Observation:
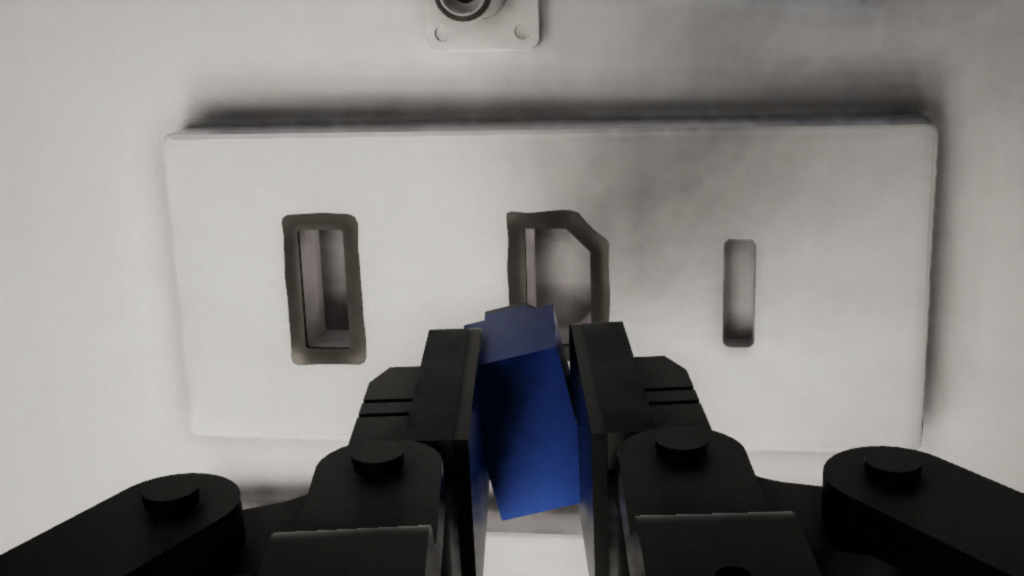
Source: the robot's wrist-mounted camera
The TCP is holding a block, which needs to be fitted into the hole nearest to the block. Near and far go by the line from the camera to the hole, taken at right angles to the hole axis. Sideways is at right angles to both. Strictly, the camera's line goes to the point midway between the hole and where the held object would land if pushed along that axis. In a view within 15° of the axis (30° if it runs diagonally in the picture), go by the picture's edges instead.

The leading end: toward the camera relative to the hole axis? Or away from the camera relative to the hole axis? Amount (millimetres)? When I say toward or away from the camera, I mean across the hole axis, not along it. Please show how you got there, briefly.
Leading end at [526, 358], hole at [557, 288]
Gap along the axis ≈ 15.8 mm
Pushed straight in, it lands at [540, 327]
Its miss has a component of 42.7 px away from the camera
Scale that way ≈ 6.24 px/mm
Offset = 42.7 / 6.24 = 6.8 mm
Answer: away, 6.8 mm
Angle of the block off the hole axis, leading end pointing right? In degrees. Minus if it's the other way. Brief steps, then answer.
Leading end at [526, 358]
20 mm back along its center line: [528, 415]
If it were straight, that would be at [504, 405]
The difference has a component of 25.3 px right
At about 7.94 px/mm, that's 25.3 / 7.94 = 3.2 mm
Its tail end leans asin(3.2 / 20) = 9° that way, so its leading end points left
Answer: -9
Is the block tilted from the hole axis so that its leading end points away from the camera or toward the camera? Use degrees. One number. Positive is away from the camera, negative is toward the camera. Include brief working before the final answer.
Leading end at [526, 358]
20 mm back along its center line: [528, 415]
If it were straight, that would be at [504, 405]
The difference has a component of 0.1 px away from the camera
At about 7.41 px/mm, that's 0.1 / 7.41 = 0.0 mm
Its tail end leans asin(0.0 / 20) = 0° that way
Answer: 0
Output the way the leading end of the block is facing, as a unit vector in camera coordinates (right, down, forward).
[0.00, -0.30, 0.95]
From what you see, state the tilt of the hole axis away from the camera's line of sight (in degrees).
15 deg
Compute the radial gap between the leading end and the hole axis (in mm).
6.8 mm
